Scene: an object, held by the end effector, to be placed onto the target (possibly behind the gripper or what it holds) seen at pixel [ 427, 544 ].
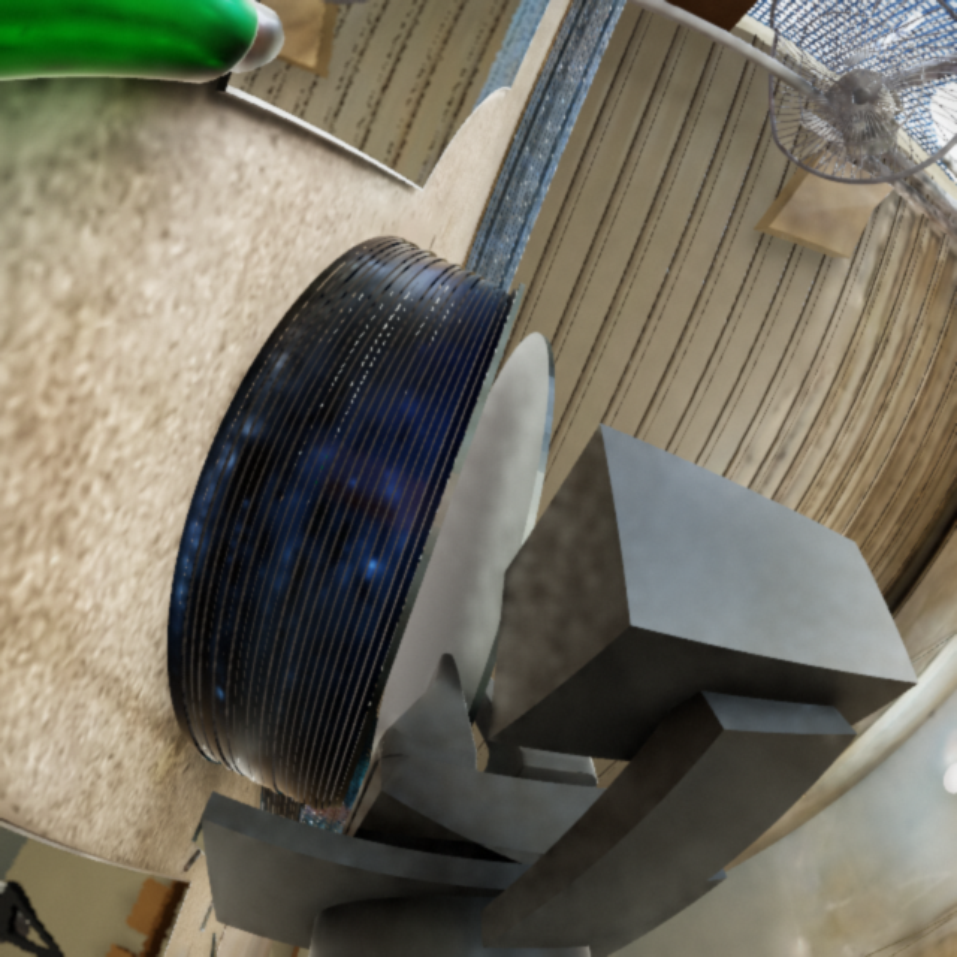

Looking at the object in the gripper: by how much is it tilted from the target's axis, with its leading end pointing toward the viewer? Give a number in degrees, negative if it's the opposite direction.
4
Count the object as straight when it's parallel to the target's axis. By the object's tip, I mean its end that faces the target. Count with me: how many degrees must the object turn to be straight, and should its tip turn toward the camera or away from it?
4 degrees, away from the camera.
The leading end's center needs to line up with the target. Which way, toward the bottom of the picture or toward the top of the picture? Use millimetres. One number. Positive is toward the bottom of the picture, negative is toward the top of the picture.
-24
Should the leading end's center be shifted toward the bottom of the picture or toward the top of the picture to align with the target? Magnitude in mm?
up, 24 mm
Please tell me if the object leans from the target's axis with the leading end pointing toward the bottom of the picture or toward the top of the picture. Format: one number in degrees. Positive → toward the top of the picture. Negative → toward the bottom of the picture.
-2
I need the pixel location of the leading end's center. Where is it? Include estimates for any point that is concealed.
[434, 589]
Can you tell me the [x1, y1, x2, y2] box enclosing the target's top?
[339, 284, 525, 806]
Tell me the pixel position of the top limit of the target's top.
[507, 324]
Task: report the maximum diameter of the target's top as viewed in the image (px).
554 px
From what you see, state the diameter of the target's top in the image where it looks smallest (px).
13 px
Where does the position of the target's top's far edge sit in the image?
[422, 550]
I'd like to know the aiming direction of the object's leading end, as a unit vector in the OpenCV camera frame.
[-0.93, -0.33, -0.14]
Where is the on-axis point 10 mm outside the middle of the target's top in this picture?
[443, 550]
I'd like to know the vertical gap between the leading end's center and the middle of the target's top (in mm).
13 mm
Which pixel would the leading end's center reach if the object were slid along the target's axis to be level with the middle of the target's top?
[413, 582]
